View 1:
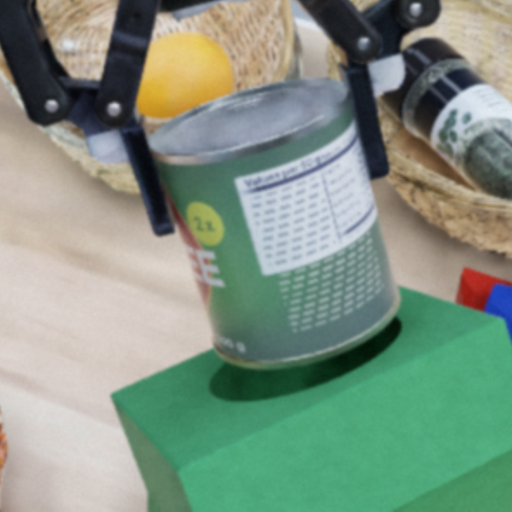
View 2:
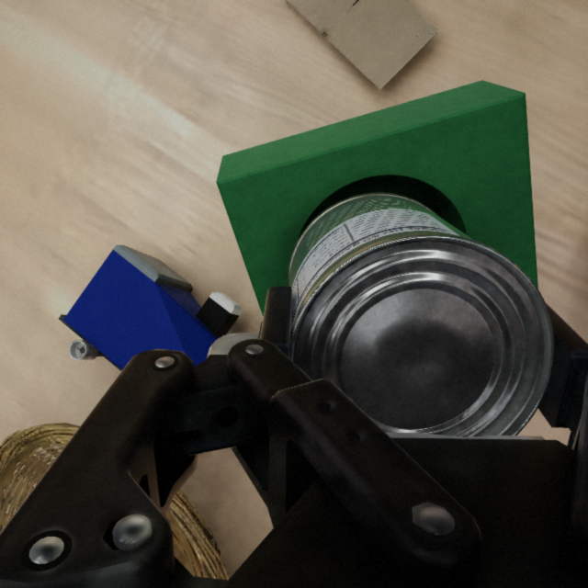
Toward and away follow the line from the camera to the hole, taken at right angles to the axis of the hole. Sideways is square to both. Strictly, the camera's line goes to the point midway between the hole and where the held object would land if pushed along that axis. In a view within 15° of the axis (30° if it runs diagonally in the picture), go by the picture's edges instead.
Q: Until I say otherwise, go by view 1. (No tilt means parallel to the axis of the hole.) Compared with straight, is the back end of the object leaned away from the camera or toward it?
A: Toward the camera
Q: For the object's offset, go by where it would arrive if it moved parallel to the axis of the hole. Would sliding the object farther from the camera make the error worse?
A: Yes
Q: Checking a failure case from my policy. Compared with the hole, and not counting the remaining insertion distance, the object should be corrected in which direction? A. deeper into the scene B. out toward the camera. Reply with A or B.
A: B
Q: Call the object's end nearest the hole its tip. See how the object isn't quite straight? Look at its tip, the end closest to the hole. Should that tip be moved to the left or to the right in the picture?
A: Right
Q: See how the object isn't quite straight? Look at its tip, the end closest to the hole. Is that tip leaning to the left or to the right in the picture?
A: Left
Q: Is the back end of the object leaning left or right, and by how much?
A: Right, 3°
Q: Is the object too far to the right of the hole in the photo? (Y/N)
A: Y
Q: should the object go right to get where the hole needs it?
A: no
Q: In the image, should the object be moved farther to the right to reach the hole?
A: No
